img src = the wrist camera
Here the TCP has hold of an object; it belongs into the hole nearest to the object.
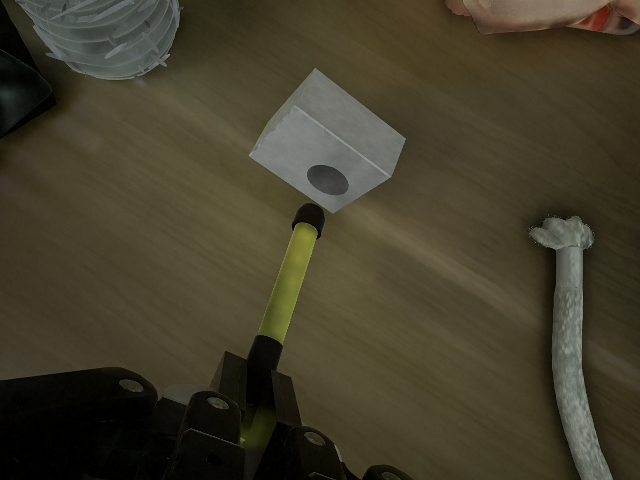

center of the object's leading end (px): (312, 212)
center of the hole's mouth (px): (327, 180)
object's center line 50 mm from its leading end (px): (261, 326)
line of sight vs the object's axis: 54.4°
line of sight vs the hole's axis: 54.8°
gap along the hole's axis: 18.4 mm
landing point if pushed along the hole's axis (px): (329, 175)
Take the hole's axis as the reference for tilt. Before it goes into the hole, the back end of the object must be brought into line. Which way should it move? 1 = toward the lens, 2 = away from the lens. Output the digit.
2
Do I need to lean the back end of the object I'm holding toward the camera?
No.
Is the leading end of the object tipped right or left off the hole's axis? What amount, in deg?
left, 0.5°
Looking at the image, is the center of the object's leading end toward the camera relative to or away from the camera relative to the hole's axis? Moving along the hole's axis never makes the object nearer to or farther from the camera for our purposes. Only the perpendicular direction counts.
toward
